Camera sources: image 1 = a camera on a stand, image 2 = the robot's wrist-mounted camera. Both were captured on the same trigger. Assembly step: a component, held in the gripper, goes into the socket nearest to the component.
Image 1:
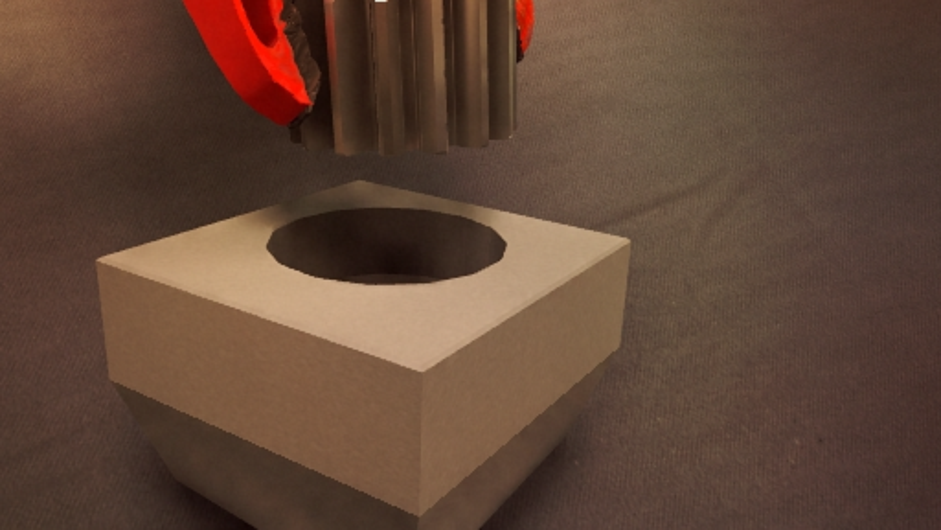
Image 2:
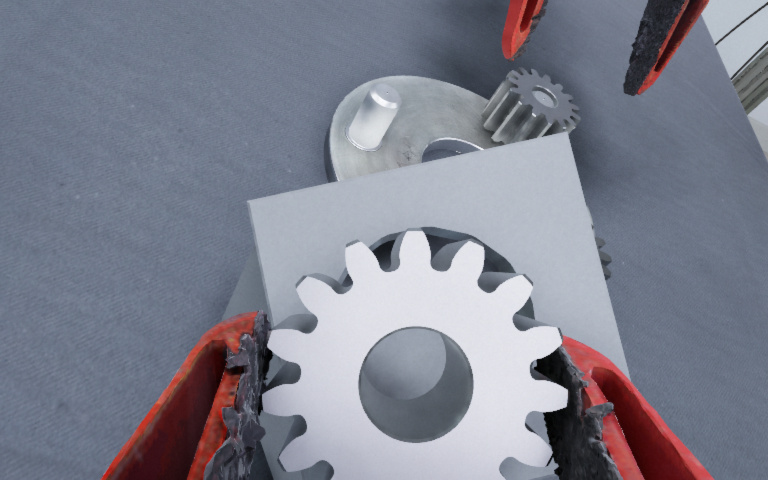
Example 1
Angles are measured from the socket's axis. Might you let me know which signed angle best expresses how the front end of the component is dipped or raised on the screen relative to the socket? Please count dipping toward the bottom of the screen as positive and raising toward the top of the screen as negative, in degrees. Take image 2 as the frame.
-3°
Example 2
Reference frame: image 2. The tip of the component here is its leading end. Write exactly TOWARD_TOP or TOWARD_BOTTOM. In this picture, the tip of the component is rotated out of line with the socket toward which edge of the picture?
TOWARD_TOP
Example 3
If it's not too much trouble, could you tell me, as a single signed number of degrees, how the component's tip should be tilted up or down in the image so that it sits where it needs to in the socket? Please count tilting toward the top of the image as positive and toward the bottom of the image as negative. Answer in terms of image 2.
-3°
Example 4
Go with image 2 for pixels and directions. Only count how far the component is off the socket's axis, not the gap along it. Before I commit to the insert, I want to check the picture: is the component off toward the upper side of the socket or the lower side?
It's off toward the lower side in the picture.
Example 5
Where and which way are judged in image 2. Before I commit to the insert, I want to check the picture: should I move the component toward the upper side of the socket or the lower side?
Move it toward the upper side in the picture.
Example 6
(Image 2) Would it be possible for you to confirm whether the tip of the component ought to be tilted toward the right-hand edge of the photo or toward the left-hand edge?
It ought to be tilted toward the right-hand edge.
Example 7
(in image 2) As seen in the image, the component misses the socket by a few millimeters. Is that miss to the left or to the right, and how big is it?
To the left, 6.2 mm
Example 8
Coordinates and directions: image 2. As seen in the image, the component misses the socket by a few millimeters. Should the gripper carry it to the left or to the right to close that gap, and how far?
To the right, 6.2 mm
